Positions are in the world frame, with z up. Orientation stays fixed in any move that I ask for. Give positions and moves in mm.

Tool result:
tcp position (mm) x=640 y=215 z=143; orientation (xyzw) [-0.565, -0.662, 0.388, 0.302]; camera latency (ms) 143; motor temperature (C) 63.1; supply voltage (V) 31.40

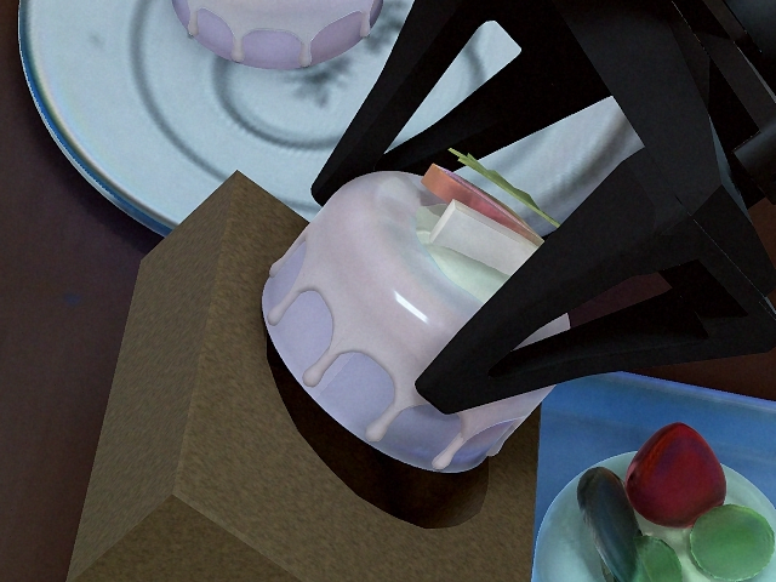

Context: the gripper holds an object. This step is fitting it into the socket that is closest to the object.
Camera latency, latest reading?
143 ms
